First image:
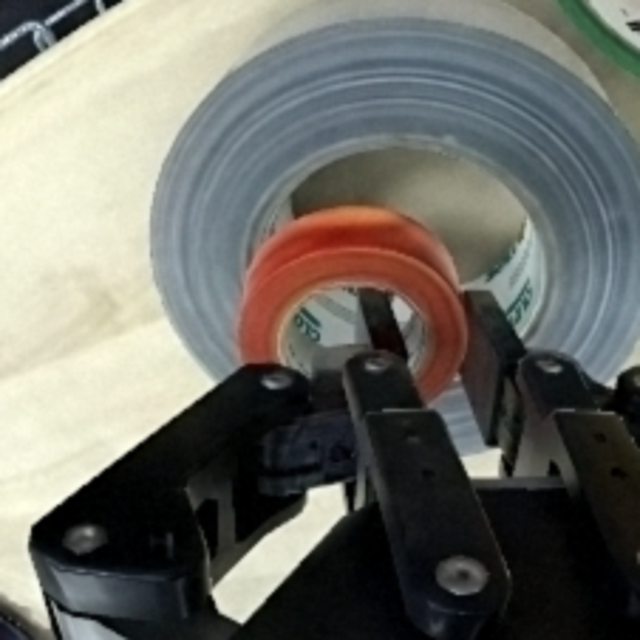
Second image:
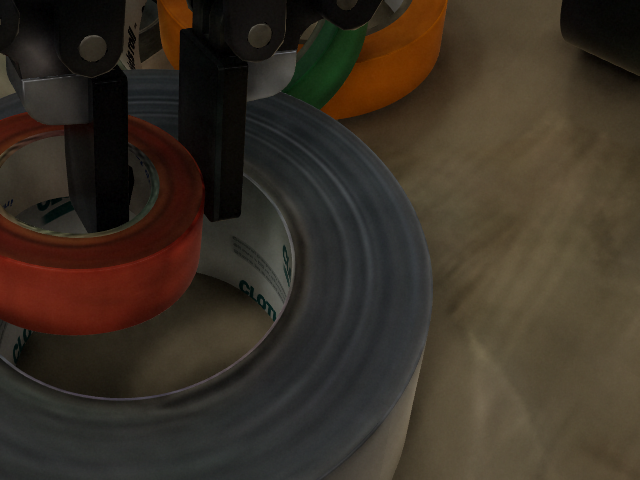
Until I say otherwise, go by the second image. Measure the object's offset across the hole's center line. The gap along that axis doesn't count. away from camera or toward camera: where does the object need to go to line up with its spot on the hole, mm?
away from camera, 2.3 mm
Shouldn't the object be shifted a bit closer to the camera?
No
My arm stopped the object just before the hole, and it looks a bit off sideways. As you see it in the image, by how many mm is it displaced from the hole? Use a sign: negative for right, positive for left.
+11.6 mm
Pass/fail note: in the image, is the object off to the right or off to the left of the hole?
Off to the left
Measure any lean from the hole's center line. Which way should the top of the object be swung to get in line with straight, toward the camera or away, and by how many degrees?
Toward the camera, 4°
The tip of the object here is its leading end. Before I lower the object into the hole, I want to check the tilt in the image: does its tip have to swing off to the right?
Yes
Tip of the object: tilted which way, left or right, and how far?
9° to the left
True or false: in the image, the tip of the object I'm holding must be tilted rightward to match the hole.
True
